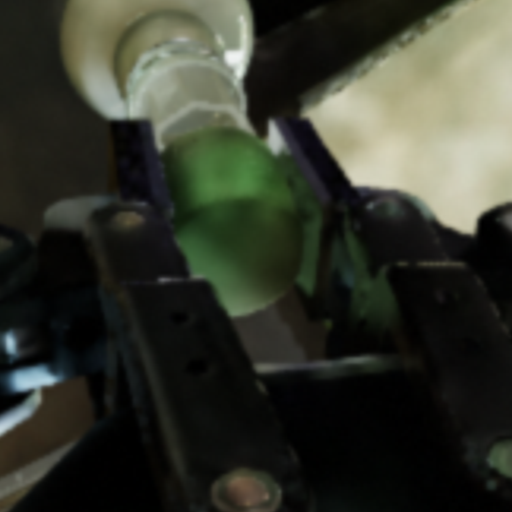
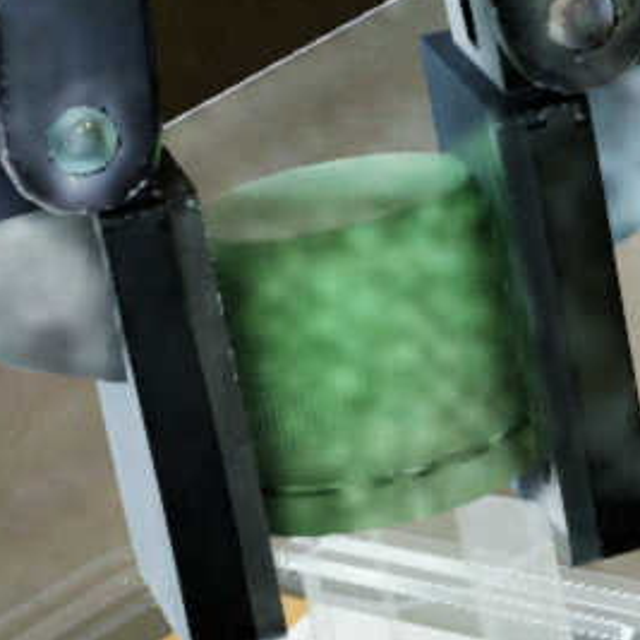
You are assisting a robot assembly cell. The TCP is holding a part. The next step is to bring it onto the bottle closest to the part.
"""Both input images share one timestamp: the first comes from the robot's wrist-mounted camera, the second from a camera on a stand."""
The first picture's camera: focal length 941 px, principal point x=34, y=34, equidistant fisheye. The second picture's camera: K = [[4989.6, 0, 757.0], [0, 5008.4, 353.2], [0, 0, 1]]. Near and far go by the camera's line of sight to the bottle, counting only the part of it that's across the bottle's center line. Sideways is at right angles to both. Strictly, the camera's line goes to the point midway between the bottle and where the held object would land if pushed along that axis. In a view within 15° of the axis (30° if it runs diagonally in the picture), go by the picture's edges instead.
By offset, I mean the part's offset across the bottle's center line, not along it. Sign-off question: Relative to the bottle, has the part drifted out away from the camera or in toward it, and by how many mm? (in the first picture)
Out away from the camera, 5 mm
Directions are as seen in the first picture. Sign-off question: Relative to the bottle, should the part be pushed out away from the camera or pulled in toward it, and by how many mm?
In toward the camera, 5 mm
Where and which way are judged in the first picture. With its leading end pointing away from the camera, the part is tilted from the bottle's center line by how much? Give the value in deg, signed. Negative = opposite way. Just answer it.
-5
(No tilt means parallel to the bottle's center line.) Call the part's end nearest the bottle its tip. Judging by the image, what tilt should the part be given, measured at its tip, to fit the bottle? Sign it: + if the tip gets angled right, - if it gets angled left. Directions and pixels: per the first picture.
-3°
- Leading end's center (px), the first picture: x=212, y=185
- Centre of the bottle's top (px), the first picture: x=203, y=151
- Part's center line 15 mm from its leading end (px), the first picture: x=225, y=233
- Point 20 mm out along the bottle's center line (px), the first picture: x=223, y=202
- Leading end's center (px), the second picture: x=383, y=479
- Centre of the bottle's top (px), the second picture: x=424, y=550
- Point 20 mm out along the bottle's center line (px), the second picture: x=373, y=312
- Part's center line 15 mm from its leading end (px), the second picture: x=343, y=295
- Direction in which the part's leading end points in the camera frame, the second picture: [0.18, 0.94, 0.28]
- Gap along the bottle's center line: 5 mm
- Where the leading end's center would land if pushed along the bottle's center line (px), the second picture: x=395, y=533
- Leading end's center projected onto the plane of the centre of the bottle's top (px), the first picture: x=208, y=174
